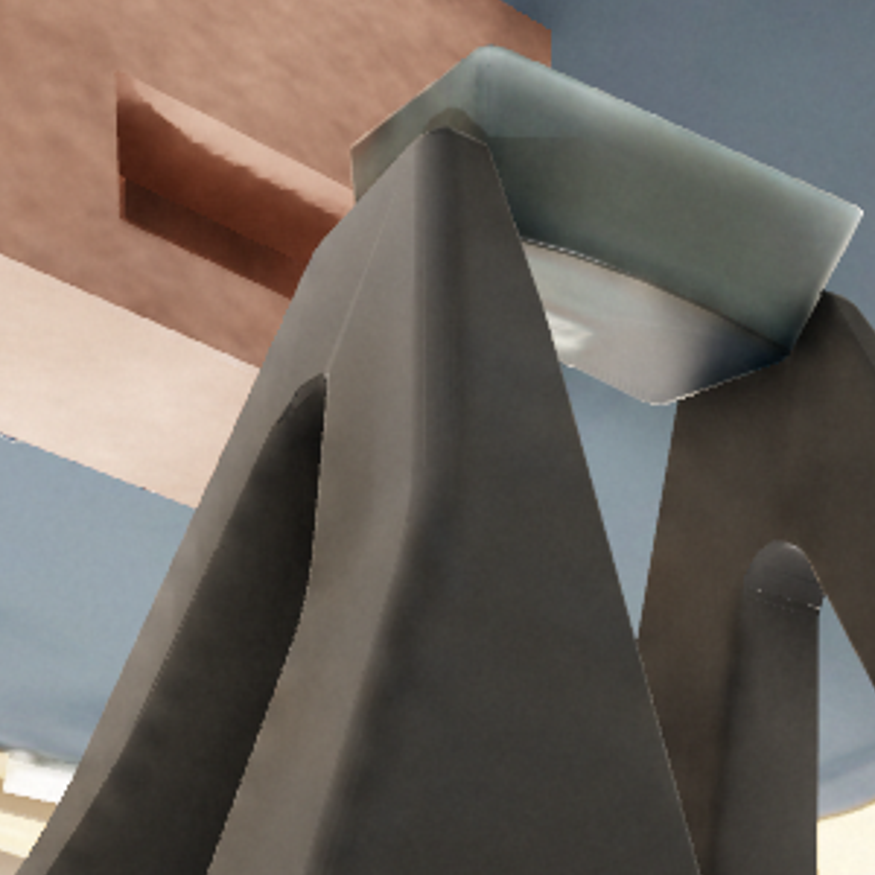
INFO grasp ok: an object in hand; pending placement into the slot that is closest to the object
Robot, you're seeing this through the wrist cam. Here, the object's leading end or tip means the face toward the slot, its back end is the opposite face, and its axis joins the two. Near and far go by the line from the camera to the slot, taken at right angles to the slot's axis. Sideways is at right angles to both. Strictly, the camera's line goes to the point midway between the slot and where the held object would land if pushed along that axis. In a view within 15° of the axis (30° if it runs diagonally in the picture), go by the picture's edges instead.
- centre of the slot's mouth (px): [274, 218]
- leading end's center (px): [518, 290]
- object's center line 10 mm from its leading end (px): [605, 238]
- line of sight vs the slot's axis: 46 degrees
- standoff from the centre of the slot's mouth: 22 mm
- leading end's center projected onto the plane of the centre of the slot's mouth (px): [318, 425]
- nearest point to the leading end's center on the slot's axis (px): [457, 71]
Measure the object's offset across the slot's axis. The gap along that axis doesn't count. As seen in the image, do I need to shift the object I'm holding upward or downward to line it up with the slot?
upward
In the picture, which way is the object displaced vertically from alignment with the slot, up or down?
Down
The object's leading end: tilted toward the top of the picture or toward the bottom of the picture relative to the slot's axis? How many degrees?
1 degree up
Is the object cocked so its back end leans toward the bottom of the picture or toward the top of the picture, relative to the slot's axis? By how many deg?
1 degree down
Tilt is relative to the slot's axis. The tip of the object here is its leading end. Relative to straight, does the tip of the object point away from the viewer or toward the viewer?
away
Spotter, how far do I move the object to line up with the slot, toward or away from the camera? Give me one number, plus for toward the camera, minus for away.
-9 mm
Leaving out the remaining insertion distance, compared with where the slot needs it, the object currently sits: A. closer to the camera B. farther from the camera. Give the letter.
A
